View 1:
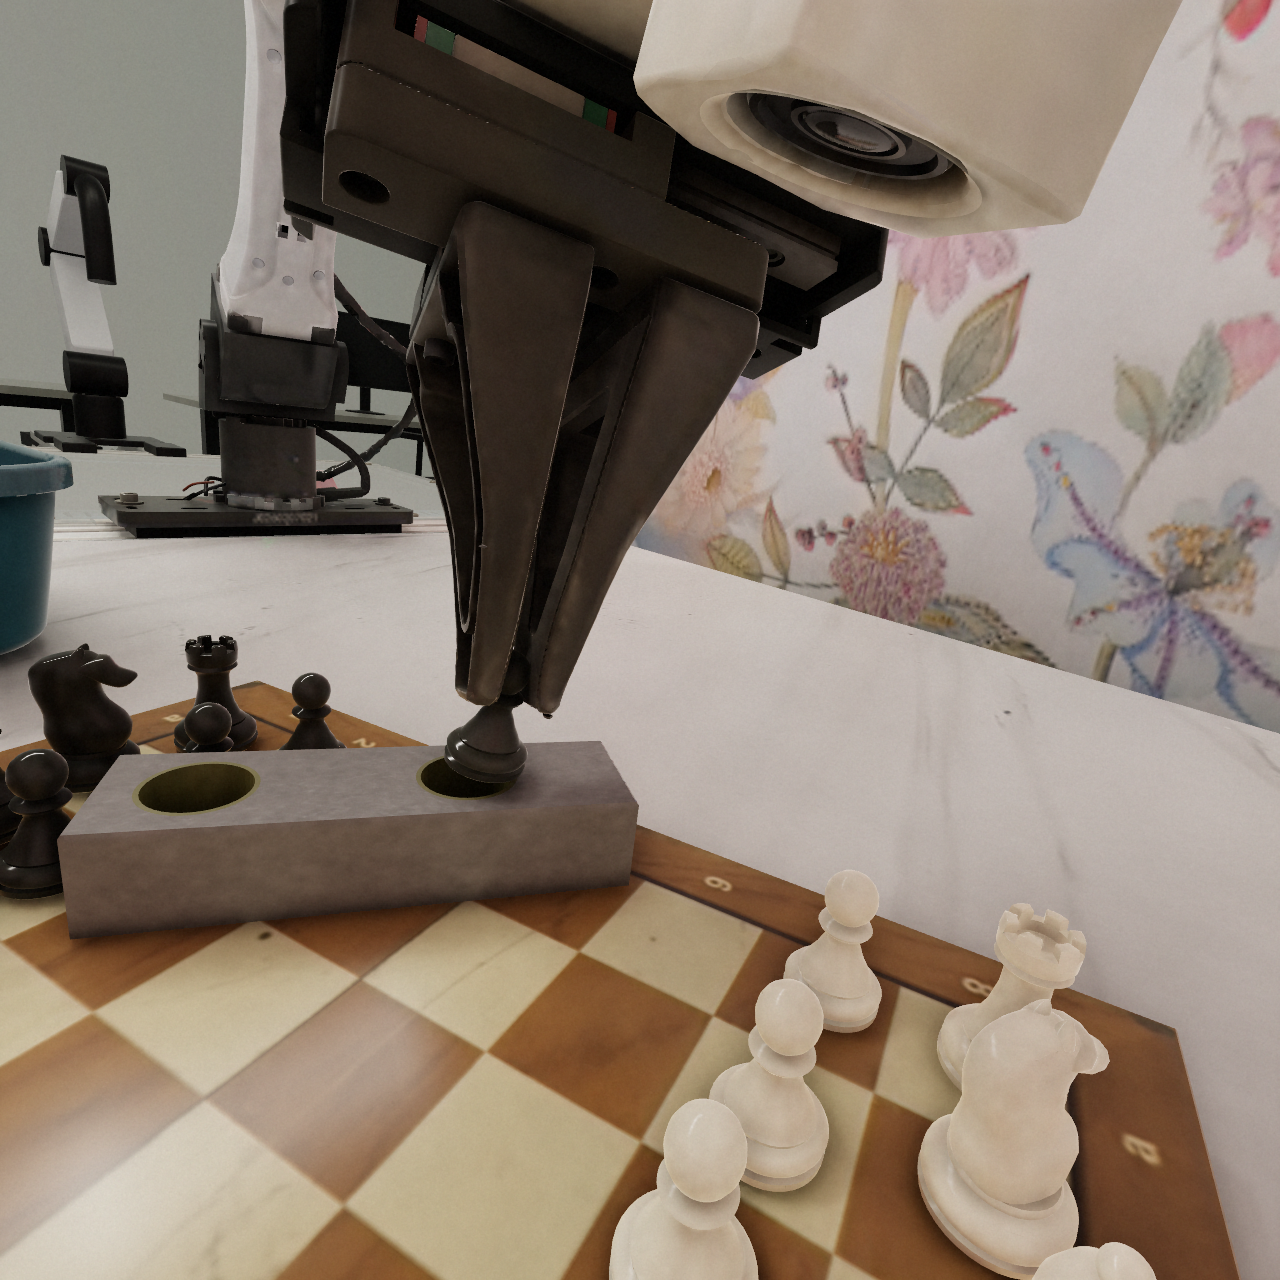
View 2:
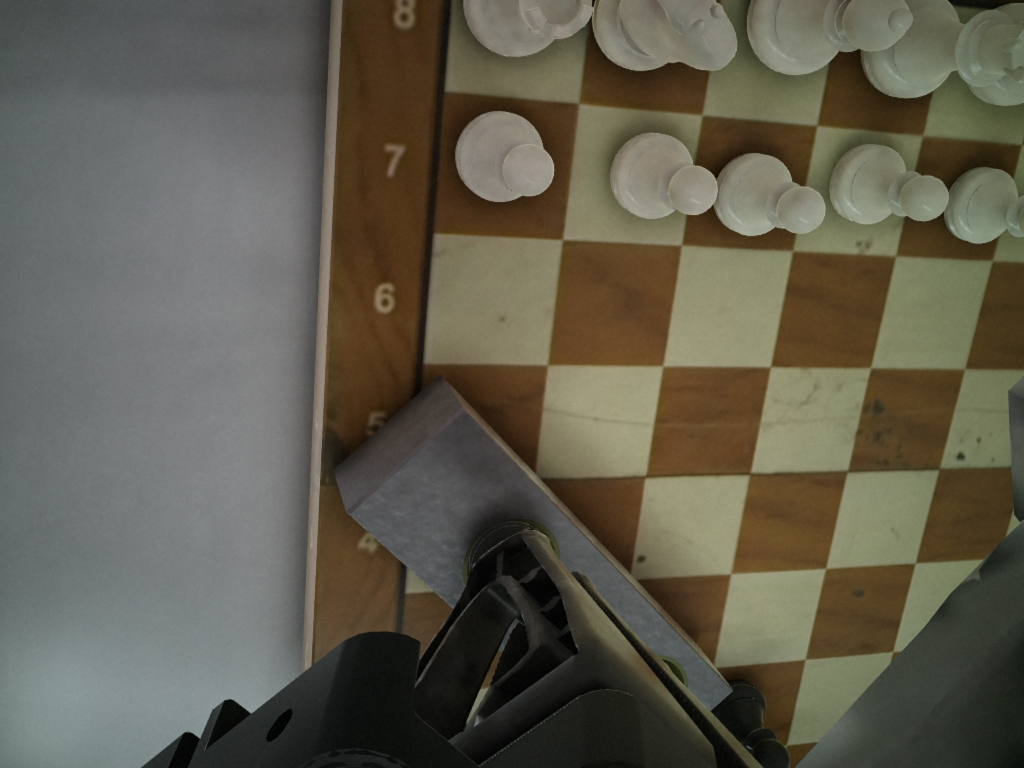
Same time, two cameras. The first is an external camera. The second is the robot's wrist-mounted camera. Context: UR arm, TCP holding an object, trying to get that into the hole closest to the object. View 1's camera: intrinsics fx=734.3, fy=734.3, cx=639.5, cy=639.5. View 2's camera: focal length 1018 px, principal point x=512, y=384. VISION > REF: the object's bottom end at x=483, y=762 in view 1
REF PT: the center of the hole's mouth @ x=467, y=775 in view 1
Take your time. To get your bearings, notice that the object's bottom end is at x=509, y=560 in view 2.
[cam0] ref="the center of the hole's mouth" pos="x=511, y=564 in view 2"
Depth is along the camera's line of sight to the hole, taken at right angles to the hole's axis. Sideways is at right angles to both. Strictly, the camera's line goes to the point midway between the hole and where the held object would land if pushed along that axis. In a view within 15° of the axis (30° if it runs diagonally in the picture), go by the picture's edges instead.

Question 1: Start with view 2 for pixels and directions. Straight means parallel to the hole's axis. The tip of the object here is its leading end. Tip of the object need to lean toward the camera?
Yes
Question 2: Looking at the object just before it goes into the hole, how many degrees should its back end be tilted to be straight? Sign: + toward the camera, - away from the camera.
-10°
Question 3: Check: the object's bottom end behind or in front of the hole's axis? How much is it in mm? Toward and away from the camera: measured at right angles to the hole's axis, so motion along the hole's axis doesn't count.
In front, 3.0 mm
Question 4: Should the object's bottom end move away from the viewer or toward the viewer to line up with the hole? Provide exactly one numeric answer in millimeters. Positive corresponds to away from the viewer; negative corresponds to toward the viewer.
3.0
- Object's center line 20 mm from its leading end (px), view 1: x=508, y=670
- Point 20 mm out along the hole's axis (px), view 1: x=472, y=680
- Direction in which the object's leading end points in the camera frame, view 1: [-0.29, 0.92, 0.27]
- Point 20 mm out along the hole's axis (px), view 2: x=544, y=621
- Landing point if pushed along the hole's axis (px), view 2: x=505, y=553
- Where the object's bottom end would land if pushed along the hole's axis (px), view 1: x=482, y=776
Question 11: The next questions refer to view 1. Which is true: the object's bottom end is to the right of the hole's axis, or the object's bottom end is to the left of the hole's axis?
Right
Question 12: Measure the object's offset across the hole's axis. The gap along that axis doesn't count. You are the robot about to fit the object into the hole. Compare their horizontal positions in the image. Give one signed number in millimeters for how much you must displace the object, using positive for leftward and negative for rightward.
+3.0 mm
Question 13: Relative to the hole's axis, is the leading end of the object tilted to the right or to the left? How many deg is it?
Left, 10°
